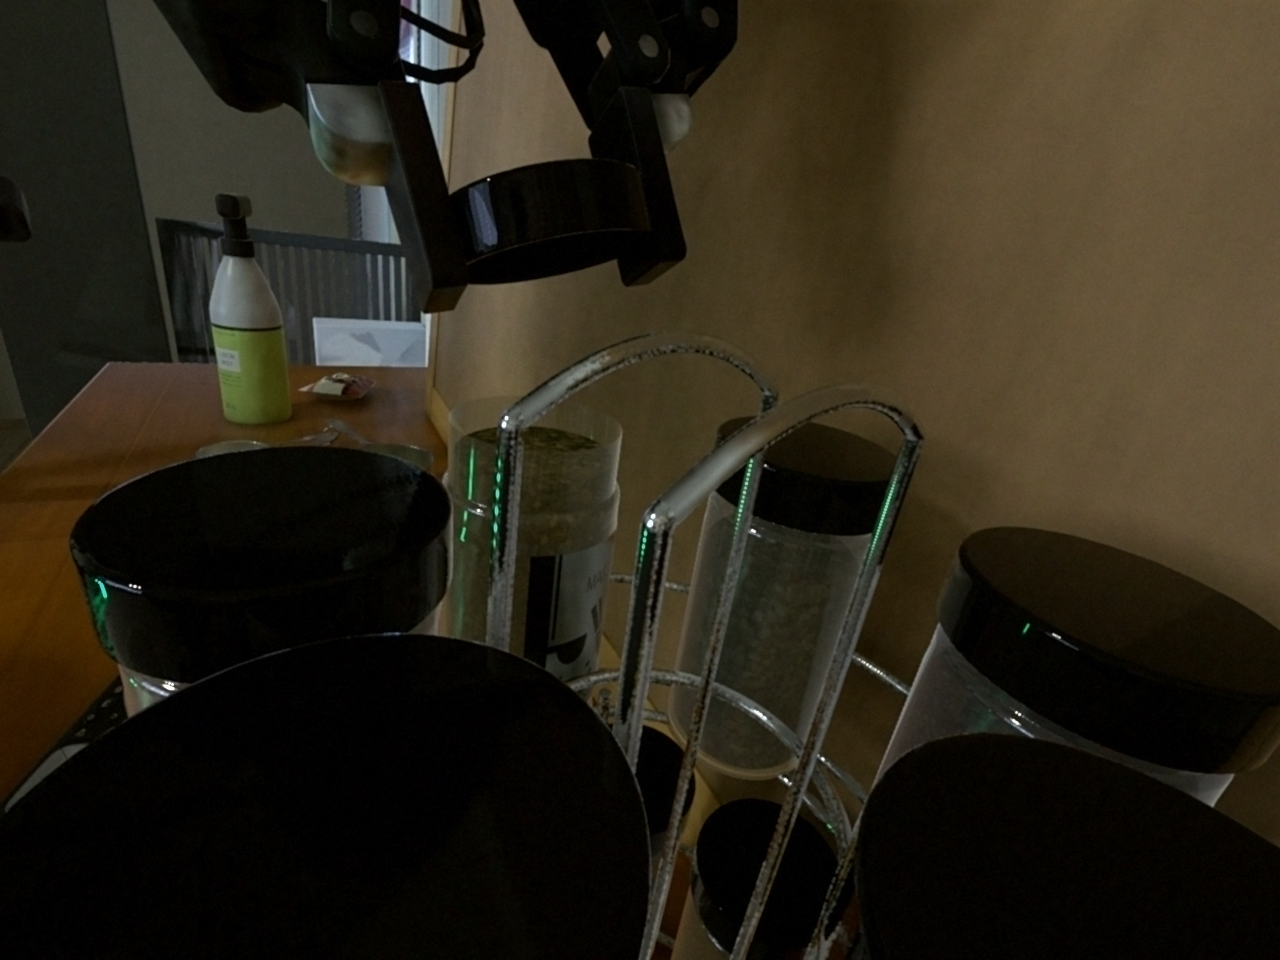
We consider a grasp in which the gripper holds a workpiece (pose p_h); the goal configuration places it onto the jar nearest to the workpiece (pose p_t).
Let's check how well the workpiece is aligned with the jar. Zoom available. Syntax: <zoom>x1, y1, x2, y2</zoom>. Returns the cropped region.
<zoom>400, 170, 800, 570</zoom>
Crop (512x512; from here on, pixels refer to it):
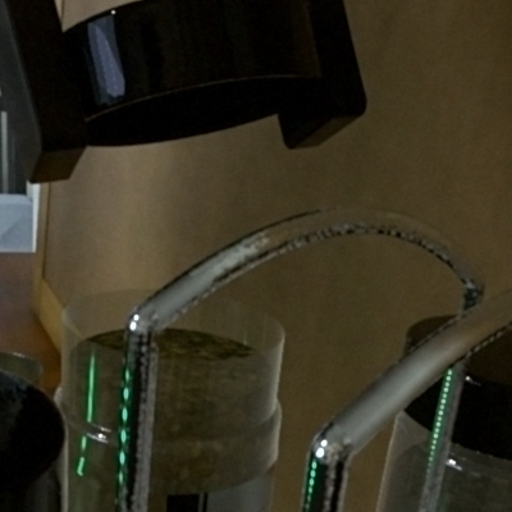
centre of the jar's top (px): (173, 360)
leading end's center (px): (197, 115)
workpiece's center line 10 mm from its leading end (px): (182, 53)
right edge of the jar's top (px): (273, 368)
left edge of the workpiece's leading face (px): (64, 141)
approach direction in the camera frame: [-0.13, 0.91, 0.39]
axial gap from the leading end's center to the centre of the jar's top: 43 mm
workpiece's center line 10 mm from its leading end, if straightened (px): (201, 51)
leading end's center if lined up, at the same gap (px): (190, 117)
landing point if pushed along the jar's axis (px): (179, 348)
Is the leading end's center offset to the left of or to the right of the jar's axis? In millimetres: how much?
right, 1 mm
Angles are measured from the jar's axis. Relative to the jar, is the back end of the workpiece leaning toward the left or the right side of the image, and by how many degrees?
Toward the left side, 18 degrees
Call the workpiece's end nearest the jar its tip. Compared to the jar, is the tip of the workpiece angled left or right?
Right.
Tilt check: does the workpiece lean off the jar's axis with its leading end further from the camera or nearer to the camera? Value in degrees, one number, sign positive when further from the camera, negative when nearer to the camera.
-14
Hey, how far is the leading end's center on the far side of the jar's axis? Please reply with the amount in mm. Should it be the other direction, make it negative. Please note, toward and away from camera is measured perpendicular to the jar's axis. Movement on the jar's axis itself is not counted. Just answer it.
+7
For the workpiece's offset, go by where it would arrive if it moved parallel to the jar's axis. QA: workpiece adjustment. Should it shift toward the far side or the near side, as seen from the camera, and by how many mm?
Near side, 7 mm
